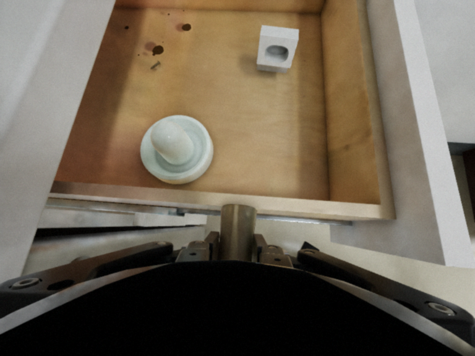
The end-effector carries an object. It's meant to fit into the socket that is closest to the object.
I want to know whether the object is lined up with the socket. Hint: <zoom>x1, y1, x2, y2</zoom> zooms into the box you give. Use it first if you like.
<zoom>60, 0, 350, 290</zoom>
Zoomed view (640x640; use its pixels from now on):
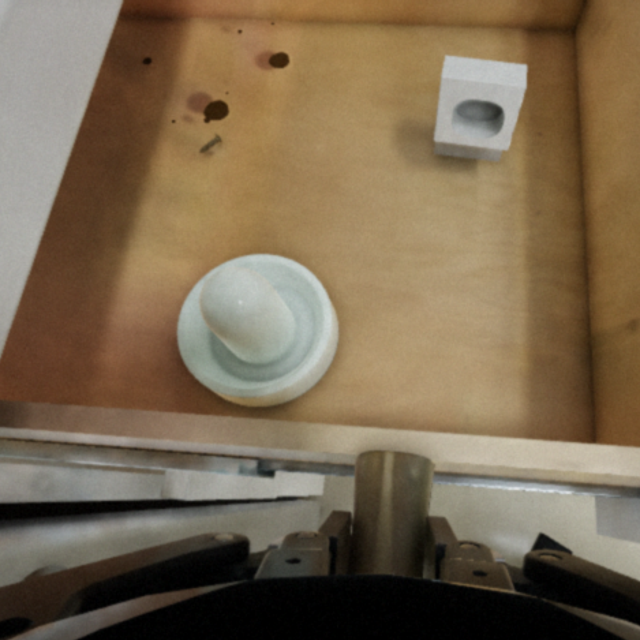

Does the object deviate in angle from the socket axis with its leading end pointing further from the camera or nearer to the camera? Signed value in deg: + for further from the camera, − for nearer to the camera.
13

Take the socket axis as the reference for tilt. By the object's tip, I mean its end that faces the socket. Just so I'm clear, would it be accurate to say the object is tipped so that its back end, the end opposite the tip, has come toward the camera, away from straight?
Yes

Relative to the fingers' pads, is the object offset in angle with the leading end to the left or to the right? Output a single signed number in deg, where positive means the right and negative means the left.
2

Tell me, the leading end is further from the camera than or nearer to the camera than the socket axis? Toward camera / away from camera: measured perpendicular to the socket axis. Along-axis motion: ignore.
Further

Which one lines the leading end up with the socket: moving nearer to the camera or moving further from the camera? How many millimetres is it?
Nearer, 14 mm
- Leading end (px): (395, 462)
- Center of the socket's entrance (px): (477, 119)
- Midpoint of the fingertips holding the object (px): (386, 543)
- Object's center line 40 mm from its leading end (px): (385, 563)
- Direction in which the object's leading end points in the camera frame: [0.09, -0.76, 0.65]
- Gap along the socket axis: 228 mm
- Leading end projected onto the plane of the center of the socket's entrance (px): (449, 140)
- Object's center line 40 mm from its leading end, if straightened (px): (377, 567)
